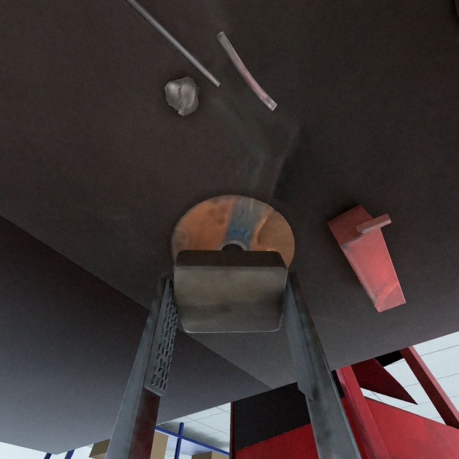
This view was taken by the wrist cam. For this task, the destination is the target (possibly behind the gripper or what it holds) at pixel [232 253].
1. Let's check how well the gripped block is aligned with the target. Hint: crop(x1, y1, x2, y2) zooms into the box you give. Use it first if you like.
crop(130, 100, 390, 360)
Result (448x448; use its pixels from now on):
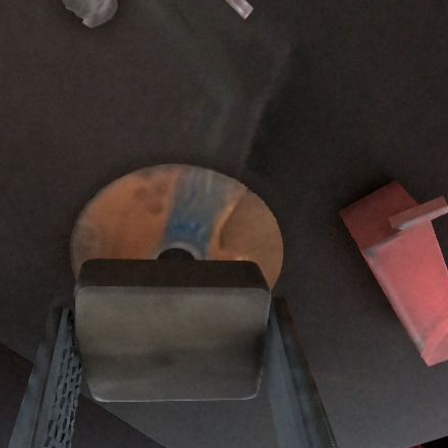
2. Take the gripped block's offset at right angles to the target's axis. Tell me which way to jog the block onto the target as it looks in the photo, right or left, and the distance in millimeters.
Right, 1.6 millimeters
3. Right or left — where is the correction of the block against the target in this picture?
Right
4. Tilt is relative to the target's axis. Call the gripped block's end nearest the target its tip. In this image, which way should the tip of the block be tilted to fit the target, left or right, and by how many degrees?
Right, 2 degrees
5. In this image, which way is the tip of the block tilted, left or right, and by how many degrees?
Left, 2 degrees
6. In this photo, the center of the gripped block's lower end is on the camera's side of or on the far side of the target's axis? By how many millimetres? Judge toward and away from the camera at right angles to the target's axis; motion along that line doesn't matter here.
Far side, 0.3 mm
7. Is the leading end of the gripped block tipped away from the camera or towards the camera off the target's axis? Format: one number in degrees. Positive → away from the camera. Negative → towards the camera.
-1
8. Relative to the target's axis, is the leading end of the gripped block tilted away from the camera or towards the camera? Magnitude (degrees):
Towards, 1°
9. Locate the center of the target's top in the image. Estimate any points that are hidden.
(175, 264)
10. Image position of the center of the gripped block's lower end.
(170, 321)
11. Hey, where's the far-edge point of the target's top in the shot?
(173, 336)
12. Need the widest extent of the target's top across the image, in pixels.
214 px
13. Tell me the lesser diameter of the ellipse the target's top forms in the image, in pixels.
170 px
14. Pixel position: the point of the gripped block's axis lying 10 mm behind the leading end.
(170, 344)
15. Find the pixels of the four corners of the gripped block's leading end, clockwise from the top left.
(67, 259), (269, 255), (249, 370), (93, 372)
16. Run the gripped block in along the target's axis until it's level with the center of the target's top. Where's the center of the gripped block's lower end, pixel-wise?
(171, 264)
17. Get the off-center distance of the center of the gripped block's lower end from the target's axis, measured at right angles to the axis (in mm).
1.6 mm
